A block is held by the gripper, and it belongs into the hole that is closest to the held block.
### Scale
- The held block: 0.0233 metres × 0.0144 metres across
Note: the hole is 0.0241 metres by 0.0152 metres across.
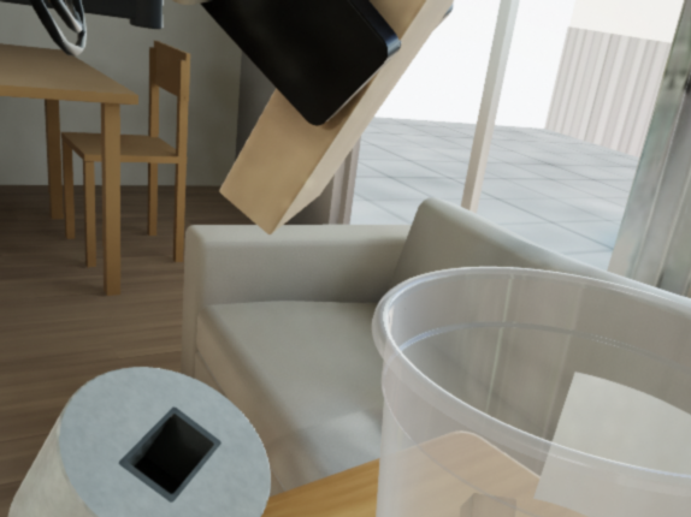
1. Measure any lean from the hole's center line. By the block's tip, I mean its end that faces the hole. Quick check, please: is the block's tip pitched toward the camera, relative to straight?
No
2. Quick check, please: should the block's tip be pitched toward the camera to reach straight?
Yes
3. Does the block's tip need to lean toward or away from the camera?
It needs to lean toward the camera.
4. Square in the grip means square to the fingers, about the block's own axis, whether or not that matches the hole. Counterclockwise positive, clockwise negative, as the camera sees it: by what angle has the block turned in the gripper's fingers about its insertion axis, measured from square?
-1.9°
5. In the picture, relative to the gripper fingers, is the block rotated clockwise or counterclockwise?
It's rotated clockwise.
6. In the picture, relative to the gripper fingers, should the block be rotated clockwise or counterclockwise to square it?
It should be rotated counterclockwise.
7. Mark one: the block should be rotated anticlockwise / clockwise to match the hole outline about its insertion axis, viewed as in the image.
anticlockwise
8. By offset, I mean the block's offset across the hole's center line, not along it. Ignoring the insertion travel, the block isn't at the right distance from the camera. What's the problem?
It's too far from the camera.
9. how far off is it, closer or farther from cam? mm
farther, 5.4 mm
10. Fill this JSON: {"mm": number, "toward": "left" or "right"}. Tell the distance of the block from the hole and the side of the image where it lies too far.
{"mm": 16.0, "toward": "left"}
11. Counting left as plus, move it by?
-16.0 mm
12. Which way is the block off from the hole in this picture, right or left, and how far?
Left, 16.0 mm
